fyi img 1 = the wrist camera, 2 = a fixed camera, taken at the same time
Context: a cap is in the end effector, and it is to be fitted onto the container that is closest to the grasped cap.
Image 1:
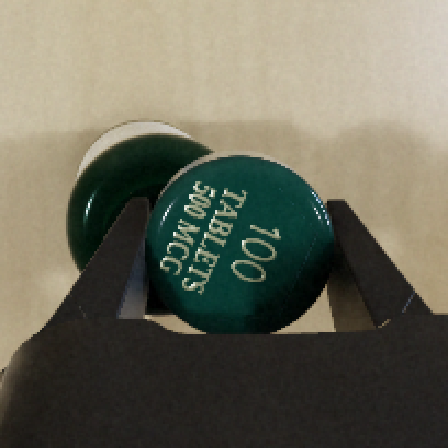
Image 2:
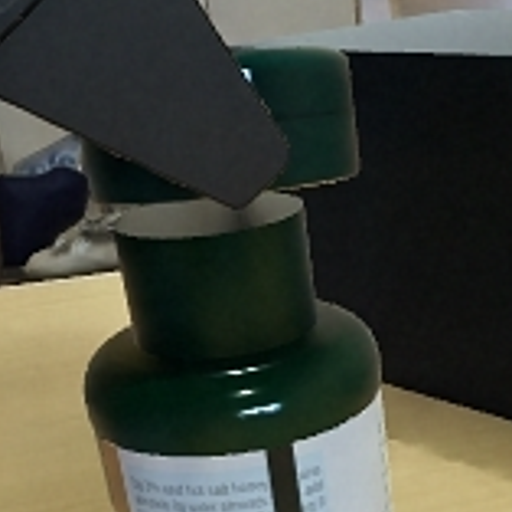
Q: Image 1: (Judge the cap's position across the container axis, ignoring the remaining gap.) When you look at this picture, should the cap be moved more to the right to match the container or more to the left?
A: left
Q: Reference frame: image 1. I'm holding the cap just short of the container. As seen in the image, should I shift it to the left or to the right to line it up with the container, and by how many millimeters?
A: To the left, 15.3 mm
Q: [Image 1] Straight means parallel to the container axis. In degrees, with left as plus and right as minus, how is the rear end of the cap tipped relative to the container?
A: +8°
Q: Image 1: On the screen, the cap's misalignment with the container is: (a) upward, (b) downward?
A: (a) upward
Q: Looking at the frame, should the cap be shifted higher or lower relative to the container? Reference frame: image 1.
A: Lower
